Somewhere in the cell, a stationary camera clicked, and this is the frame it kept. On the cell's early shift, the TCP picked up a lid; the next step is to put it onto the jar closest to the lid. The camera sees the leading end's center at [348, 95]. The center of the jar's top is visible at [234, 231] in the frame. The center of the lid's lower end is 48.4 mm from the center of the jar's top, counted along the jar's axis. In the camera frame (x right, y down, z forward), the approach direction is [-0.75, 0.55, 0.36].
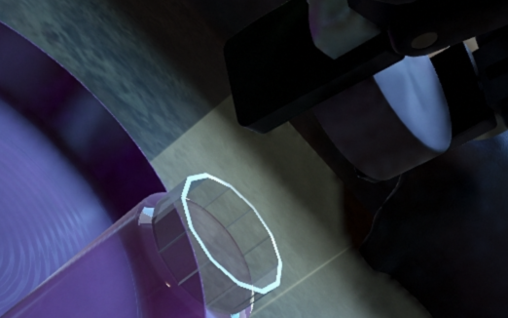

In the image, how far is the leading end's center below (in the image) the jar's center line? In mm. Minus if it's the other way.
-9.4

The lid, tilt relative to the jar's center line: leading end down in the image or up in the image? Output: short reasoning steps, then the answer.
Leading end at [348, 95]
10 mm back along its center line: [384, 75]
If it were straight, that would be at [382, 69]
The difference has a component of 6.7 px down in the image
At about 4.45 px/mm, that's 6.7 / 4.45 = 1.5 mm
Its tail end leans asin(1.5 / 10) = 9° that way, so its leading end points up in the image
Final answer: Up

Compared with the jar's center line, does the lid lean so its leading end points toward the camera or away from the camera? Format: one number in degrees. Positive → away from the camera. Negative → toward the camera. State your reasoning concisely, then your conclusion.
If it were straight, the lid would be seen about 75° from end-on
It's seen about 68° from end-on
Its tail end leans 75 - 68 = 7° toward the camera, so its leading end points away from the camera
Final answer: 7

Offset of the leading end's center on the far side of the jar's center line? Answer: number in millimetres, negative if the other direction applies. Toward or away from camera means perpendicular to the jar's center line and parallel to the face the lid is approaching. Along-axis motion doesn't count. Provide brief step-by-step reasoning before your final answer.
Leading end at [348, 95], jar at [234, 231]
Gap along the axis ≈ 48.4 mm
Pushed straight on, it lands at [202, 210]
Its miss has a component of 12.0 px toward the camera
Scale that way ≈ 1.86 px/mm
Offset = 12.0 / 1.86 = 6.5 mm
Final answer: -6.5

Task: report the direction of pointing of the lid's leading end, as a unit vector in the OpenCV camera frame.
[-0.80, 0.40, 0.46]

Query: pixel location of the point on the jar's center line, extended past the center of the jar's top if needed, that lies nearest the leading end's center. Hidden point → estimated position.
[378, 123]
